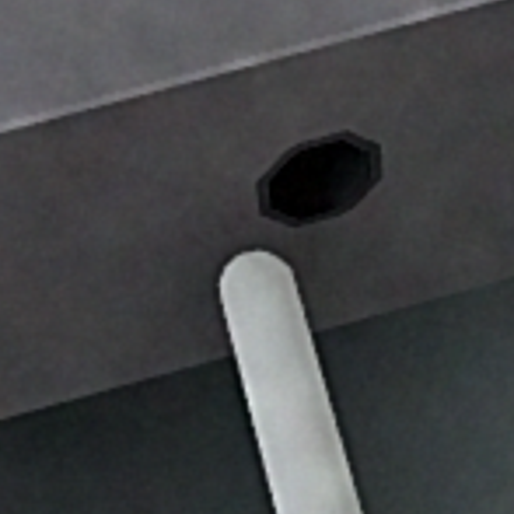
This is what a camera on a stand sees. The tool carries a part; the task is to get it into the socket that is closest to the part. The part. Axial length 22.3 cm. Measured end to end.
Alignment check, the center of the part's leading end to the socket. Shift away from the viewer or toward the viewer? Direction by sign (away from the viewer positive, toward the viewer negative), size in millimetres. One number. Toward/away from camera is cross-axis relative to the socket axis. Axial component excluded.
-2.9

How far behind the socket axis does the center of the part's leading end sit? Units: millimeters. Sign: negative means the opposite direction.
2.9

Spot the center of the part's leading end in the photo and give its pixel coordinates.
(247, 262)

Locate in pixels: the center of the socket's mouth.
(320, 180)

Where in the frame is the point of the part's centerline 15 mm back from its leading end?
(299, 404)

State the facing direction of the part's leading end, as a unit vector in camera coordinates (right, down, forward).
[-0.27, -0.79, 0.55]

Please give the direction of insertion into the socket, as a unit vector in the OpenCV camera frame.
[-0.26, -0.80, 0.54]

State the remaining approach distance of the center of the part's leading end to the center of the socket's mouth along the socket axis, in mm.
2.9 mm

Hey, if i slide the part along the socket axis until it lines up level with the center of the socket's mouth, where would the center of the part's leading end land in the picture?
(238, 236)
